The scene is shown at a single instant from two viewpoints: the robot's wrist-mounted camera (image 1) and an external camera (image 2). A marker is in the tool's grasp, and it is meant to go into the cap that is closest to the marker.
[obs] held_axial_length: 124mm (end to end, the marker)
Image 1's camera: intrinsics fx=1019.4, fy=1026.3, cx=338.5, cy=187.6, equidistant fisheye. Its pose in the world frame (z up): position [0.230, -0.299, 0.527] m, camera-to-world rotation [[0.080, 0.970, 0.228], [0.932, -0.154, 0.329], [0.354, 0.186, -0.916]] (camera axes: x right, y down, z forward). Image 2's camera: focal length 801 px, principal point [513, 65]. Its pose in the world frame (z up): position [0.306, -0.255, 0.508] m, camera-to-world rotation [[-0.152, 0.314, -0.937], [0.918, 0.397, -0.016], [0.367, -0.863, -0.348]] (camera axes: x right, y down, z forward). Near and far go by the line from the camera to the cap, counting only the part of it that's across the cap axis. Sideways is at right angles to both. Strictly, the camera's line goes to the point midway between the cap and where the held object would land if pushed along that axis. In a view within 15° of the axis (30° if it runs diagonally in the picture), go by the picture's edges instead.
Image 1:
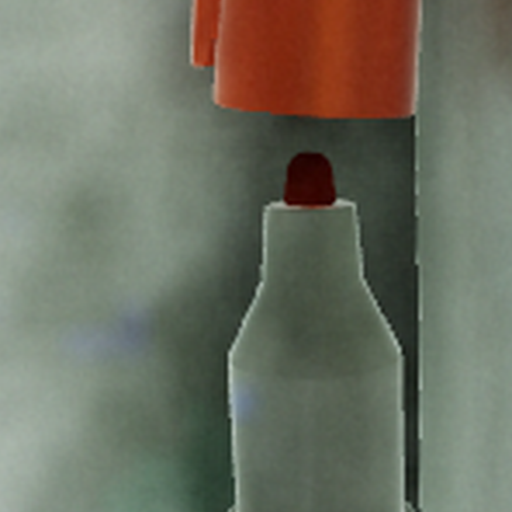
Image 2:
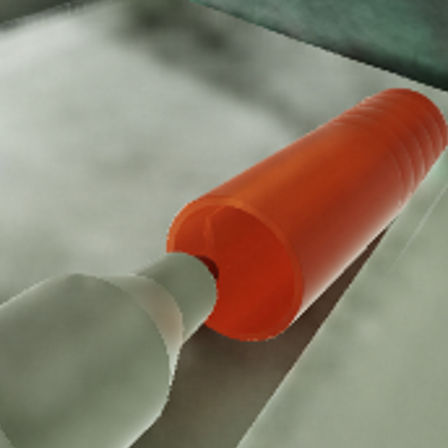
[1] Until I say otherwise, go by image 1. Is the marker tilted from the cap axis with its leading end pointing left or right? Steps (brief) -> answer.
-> Leading end at [309, 152]
20 mm back along its center line: [316, 402]
If it were straight, that would be at [296, 396]
The difference has a component of 19.8 px right
At about 12.33 px/mm, that's 19.8 / 12.33 = 1.6 mm
Its rear end leans asin(1.6 / 20) = 5° that way, so its leading end points left
So: Left
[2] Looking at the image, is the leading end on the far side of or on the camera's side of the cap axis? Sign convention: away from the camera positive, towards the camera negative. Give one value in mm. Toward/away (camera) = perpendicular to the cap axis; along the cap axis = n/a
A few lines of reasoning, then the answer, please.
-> Image 1: leading end at [309, 152], cap at [314, 106]
Image 2: leading end at [208, 267], cap at [232, 270]
Let g be the gap along the axis, d the offset away from image 1's camera, and s the offset to the right in image 1
s ≈ -0.2 mm
In image 1 it looks 3.5 mm out along the axis: 1.0 g - 0.09 d = 3.5
In image 2 it looks -1.6 mm across the axis (down is positive): 0.73 d + 0.68 s = -1.6
Solving: g = 3.3 mm, d = -2.0 mm
So: -2.0
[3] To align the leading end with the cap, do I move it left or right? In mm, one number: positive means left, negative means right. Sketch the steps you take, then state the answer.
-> Leading end at [309, 152], cap at [314, 106]
Gap along the axis ≈ 3.3 mm
Pushed straight in, it lands at [311, 108]
Its miss has a component of 2.9 px left
Scale that way ≈ 12.84 px/mm
Offset = 2.9 / 12.84 = 0.2 mm
So: -0.2
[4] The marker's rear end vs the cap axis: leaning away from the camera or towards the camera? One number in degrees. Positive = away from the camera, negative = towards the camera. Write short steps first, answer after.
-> Leading end at [309, 152]
20 mm back along its center line: [316, 402]
If it were straight, that would be at [296, 396]
The difference has a component of 5.5 px towards the camera
At about 4.49 px/mm, that's 5.5 / 4.49 = 1.2 mm
Its rear end leans asin(1.2 / 20) = 3° that way, so its leading end points away from the camera
So: -3
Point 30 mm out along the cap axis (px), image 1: [296, 460]
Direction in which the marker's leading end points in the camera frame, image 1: [-0.02, -0.99, -0.11]
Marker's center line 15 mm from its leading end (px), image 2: [98, 351]
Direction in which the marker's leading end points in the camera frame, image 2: [0.20, -0.19, 0.96]
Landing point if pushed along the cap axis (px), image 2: [229, 251]
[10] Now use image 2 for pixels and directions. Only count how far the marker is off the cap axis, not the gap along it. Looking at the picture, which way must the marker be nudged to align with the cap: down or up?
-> Down
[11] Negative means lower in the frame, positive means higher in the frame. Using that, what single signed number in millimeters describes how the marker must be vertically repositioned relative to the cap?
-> -1.6 mm
